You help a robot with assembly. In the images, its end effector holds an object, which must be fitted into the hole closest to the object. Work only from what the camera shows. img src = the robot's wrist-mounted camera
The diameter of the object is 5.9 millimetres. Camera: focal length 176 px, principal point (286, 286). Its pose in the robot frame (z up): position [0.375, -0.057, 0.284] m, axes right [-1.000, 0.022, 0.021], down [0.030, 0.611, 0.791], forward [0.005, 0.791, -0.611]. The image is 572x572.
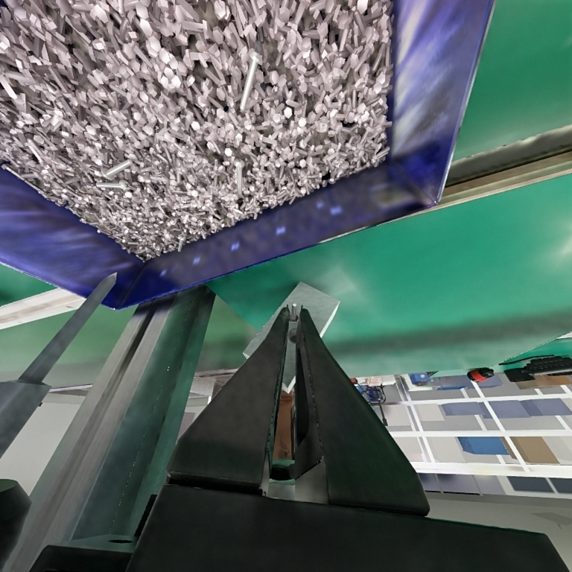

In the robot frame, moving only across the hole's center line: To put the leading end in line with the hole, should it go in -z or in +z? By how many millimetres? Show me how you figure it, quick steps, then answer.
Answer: Move right ≈ 2.3 mm, along [-1.00, 0.00, 0.09]
Move away from the camera ≈ -1.9 mm, along [-0.09, 0.00, -1.00]
z: 2.3 × 0.09 + -1.9 × -1.0 = 2.1 mm
So: +z, 2.1 mm
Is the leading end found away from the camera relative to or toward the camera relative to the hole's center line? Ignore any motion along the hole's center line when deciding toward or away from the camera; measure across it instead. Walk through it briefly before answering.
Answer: Leading end at (293, 319), hole at (296, 335)
Gap along the axis ≈ 22.0 mm
Pushed straight in, it lands at (293, 333)
Its miss has a component of 2.5 px away from the camera
Scale that way ≈ 1.31 px/mm
Offset = 2.5 / 1.31 = 1.9 mm
So: Away
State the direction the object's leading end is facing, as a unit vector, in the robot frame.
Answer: [0.02, 1.00, -0.01]
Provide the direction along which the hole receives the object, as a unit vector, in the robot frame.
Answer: [0.00, 1.00, 0.00]
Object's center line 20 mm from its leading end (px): (294, 302)
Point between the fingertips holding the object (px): (293, 314)
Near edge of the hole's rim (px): (295, 342)
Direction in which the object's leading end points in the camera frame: [0.01, 0.60, 0.80]
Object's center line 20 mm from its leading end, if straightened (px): (293, 302)
